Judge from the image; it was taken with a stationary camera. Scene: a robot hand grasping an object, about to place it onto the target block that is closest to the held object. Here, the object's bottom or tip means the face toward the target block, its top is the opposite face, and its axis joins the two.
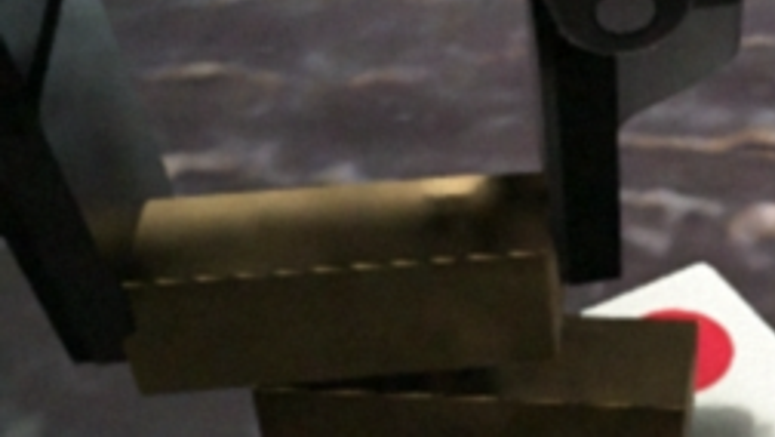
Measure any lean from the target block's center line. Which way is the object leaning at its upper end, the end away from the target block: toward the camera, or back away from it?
Back away from it
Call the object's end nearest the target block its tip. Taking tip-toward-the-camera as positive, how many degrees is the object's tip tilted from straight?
3.6 degrees
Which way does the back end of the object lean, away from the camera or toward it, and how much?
Away from the camera, 3.6 degrees.
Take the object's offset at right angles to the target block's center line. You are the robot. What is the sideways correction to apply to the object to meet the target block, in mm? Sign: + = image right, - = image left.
+11.7 mm
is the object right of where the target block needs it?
no
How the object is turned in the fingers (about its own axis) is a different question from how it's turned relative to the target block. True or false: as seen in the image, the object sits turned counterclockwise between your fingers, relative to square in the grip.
False
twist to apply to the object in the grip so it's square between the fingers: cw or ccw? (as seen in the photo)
ccw
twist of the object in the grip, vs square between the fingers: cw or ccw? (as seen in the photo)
cw
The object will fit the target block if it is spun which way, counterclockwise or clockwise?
clockwise
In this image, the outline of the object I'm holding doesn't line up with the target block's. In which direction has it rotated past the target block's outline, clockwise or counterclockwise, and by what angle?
Counterclockwise, 6.1°.
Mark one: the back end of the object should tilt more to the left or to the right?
right
